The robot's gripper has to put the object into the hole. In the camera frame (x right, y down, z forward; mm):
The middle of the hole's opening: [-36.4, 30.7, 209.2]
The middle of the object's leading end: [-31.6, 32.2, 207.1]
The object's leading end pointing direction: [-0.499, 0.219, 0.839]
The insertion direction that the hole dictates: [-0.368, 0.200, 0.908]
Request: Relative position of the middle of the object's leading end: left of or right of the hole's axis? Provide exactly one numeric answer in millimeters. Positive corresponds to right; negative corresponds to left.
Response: +3.9
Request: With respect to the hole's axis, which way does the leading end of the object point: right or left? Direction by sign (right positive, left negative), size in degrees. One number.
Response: -8
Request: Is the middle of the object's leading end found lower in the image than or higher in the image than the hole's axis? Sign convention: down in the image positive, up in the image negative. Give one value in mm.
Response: +1.9
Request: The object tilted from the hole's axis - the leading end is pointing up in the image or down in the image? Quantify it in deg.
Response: 2° down
